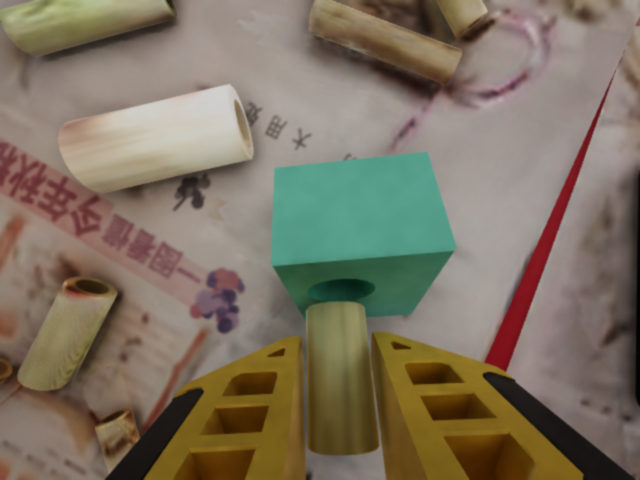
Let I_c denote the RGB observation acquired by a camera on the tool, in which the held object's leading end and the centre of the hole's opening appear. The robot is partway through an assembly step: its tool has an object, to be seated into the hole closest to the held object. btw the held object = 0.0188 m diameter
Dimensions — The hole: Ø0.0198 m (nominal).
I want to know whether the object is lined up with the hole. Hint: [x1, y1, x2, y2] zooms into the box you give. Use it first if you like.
[160, 210, 430, 480]
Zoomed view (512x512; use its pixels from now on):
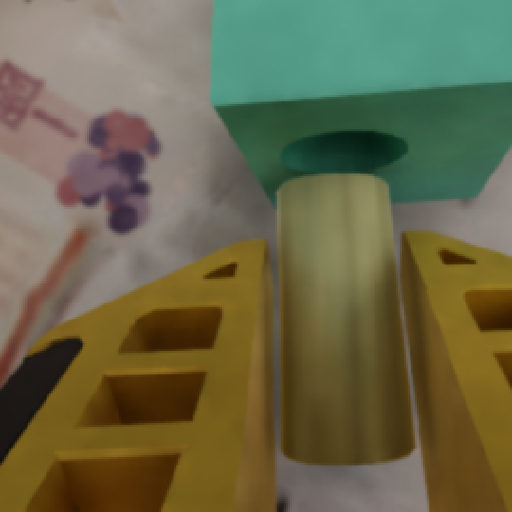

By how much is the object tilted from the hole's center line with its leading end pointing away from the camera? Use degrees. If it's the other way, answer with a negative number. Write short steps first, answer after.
If it were straight, the object would be seen about 74° from end-on
It's seen about 77° from end-on
Its back end leans 77 - 74 = 3° away from the camera, so its leading end points towards the camera
Answer: -3

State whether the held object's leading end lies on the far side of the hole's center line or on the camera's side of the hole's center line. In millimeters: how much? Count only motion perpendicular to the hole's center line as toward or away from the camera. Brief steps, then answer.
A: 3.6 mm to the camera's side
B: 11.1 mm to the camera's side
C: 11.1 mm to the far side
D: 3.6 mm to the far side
Leading end at (332, 186), hole at (343, 154)
Gap along the axis ≈ 1.8 mm
Pushed straight in, it lands at (331, 176)
Its miss has a component of 20.9 px away from the camera
Scale that way ≈ 1.89 px/mm
Offset = 20.9 / 1.89 = 11.1 mm
Answer: C

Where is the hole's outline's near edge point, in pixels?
(342, 130)

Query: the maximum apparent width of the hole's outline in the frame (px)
130

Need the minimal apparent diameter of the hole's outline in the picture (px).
42

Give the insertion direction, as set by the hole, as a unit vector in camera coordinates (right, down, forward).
[-0.05, -0.87, 0.48]

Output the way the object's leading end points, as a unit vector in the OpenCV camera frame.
[-0.04, -0.89, 0.45]

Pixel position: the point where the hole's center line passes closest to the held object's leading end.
(344, 165)
